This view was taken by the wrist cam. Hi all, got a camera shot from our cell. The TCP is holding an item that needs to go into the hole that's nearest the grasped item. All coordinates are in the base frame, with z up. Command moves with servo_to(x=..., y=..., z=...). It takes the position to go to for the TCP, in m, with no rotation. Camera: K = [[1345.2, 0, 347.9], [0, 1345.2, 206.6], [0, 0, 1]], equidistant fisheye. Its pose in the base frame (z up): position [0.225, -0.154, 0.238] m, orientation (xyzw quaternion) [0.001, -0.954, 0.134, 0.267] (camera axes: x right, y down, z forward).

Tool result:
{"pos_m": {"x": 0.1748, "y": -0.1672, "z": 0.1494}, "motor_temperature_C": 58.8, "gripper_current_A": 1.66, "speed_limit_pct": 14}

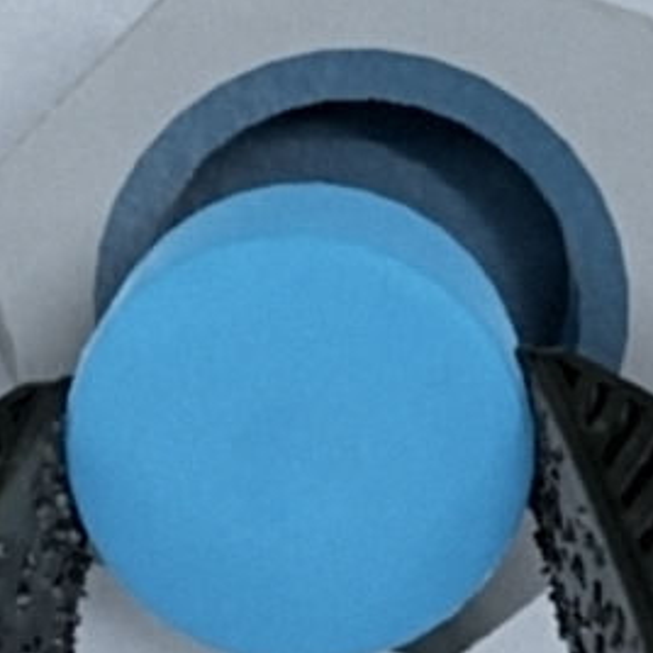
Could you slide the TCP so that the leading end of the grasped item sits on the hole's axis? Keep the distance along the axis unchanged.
servo_to(x=0.1725, y=-0.1687, z=0.1521)
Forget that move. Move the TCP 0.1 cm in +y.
servo_to(x=0.1748, y=-0.1662, z=0.1494)
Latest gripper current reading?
1.66 A
